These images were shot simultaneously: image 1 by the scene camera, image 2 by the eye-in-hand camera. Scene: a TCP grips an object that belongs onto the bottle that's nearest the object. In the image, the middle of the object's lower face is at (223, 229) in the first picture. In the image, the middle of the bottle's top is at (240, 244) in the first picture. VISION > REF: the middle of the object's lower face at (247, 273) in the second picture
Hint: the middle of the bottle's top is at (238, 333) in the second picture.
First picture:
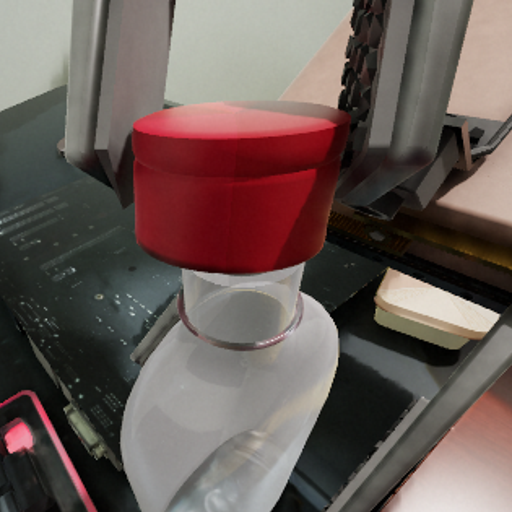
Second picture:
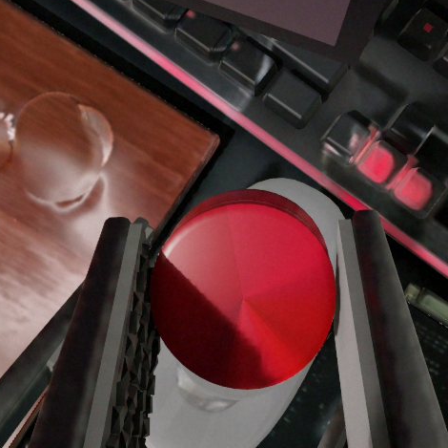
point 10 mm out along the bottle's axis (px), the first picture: (243, 203)
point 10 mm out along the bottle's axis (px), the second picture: (237, 336)
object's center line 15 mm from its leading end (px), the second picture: (244, 293)
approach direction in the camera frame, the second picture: [-0.02, 0.15, 0.99]
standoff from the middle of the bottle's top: 12.2 mm
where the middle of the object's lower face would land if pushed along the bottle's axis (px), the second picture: (247, 274)
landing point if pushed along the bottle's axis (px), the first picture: (222, 280)
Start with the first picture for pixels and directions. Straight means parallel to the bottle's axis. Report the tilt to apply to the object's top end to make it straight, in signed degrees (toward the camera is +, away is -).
+13.3°
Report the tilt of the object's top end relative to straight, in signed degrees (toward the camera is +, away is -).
-13.3°
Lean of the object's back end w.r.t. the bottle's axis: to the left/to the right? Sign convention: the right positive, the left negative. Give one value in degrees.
3.2
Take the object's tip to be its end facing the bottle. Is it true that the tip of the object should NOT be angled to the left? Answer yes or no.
yes
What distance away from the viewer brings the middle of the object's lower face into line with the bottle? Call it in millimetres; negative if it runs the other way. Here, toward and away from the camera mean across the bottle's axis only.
10.8
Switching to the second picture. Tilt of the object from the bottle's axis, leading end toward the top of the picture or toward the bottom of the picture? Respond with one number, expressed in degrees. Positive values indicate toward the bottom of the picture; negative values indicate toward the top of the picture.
-13.6
